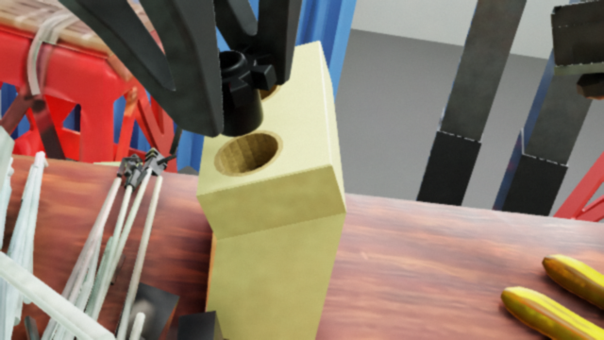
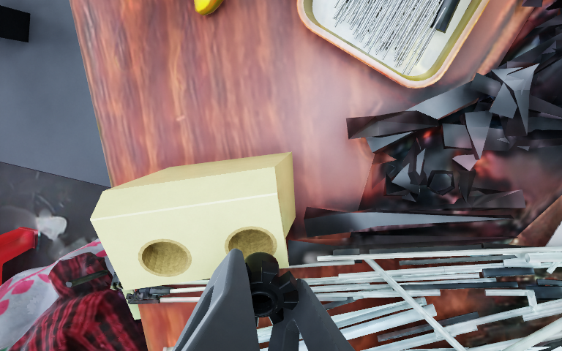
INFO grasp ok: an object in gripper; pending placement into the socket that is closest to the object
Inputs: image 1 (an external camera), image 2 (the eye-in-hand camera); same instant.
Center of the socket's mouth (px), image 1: (248, 152)
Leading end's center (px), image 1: (240, 124)
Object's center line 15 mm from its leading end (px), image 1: (227, 77)
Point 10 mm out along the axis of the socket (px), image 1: (237, 125)
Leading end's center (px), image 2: (260, 264)
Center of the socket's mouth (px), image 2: (250, 246)
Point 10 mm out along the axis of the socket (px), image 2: (251, 264)
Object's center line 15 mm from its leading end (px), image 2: (260, 294)
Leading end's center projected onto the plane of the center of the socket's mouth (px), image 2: (259, 241)
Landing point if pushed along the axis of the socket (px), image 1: (254, 158)
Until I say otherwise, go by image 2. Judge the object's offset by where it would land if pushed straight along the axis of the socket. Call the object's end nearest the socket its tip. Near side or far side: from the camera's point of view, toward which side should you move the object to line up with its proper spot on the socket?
Far side
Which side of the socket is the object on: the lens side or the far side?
the lens side
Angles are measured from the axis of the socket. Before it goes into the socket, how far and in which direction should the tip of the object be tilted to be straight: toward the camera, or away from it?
4° toward the camera
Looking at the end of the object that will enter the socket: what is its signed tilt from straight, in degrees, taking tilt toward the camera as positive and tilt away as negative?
-4°
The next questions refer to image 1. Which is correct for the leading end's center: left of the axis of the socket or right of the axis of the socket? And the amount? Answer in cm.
0.09 cm right
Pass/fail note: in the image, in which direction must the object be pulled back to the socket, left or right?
Left
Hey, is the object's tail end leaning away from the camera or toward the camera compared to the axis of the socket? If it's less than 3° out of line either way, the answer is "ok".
ok
